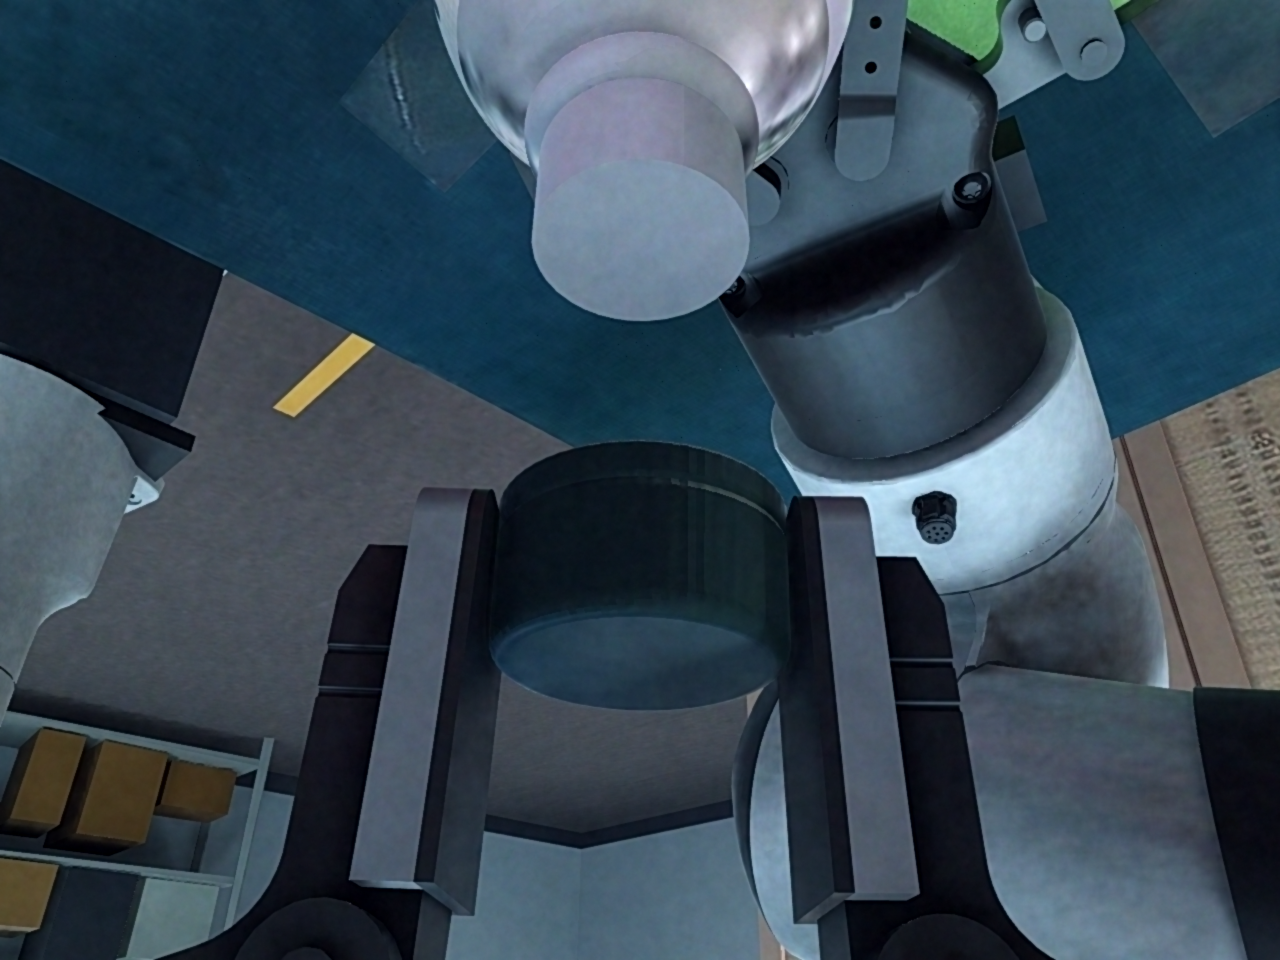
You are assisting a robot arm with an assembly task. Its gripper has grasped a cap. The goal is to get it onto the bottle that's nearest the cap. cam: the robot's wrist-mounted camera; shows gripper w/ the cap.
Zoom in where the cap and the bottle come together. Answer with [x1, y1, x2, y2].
[200, 60, 960, 820]
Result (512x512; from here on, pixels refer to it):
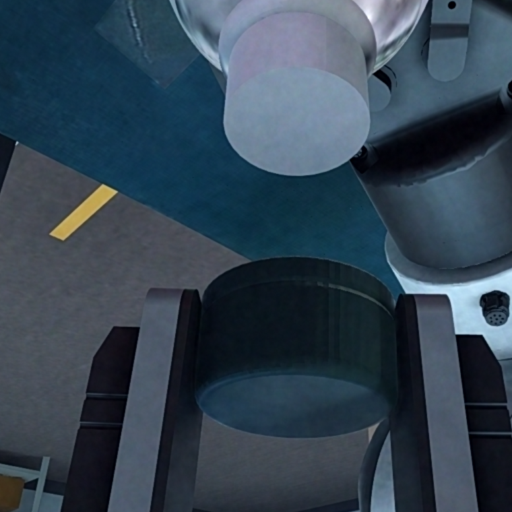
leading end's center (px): (298, 307)
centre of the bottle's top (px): (296, 127)
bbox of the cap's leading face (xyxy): [201, 254, 394, 349]
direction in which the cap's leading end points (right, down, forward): [0.02, -0.85, 0.52]
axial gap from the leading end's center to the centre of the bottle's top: 34 mm
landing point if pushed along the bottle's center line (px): (299, 152)
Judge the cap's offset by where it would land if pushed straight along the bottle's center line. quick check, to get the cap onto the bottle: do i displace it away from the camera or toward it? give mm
toward the camera, 7 mm
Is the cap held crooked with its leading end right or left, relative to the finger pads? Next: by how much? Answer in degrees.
0°
